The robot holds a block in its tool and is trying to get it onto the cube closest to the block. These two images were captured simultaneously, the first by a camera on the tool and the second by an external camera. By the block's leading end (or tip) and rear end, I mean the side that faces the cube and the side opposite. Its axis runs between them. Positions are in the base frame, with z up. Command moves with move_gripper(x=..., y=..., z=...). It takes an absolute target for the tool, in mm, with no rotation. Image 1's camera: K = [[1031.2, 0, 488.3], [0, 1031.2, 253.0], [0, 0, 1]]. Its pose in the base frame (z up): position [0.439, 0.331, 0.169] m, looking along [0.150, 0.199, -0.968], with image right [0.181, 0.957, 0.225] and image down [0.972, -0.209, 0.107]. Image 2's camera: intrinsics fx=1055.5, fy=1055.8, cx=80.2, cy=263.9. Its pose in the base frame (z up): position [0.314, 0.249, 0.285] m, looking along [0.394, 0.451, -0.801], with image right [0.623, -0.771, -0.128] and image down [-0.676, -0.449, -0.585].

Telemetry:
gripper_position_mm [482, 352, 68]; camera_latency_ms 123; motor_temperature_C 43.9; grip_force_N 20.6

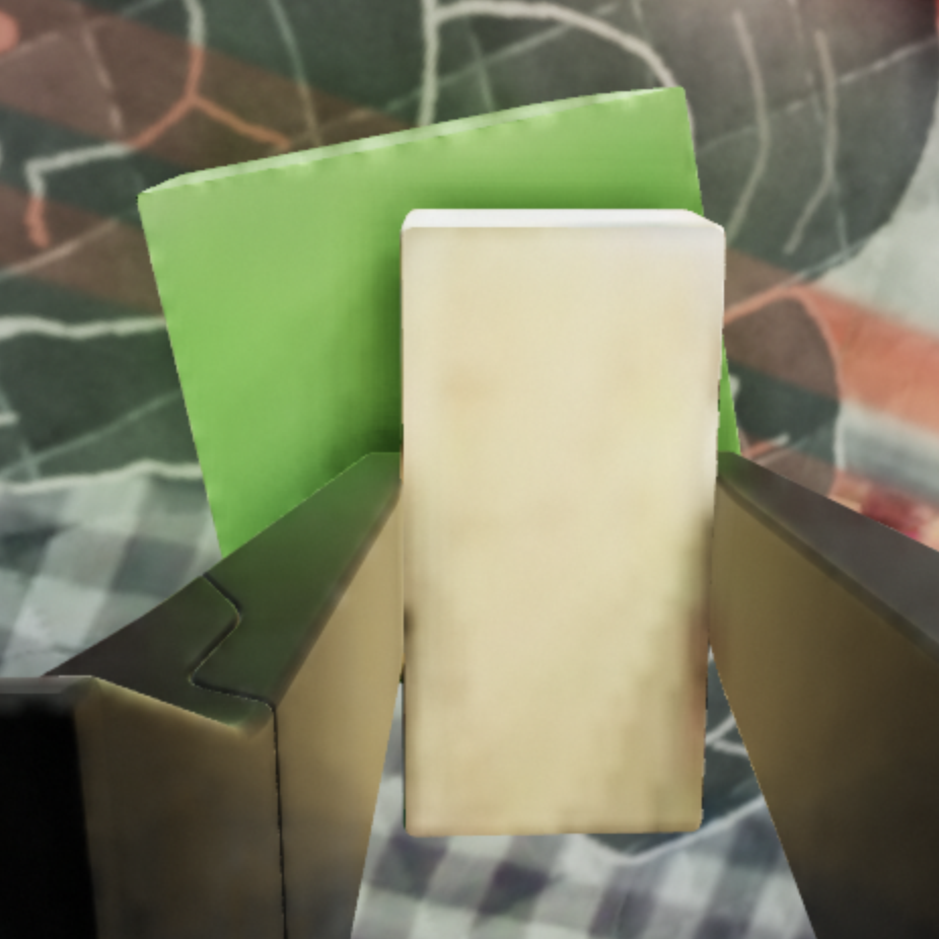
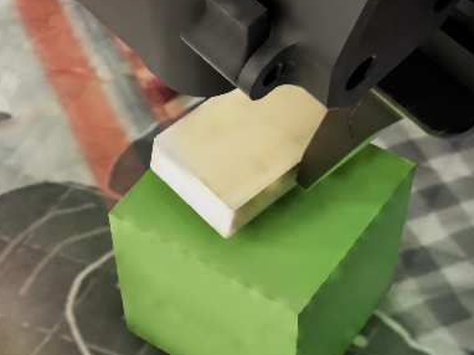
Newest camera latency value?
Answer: 123 ms
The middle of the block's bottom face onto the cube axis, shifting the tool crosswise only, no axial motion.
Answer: move_gripper(x=472, y=347, z=68)
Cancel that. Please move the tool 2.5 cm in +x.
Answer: move_gripper(x=507, y=352, z=68)
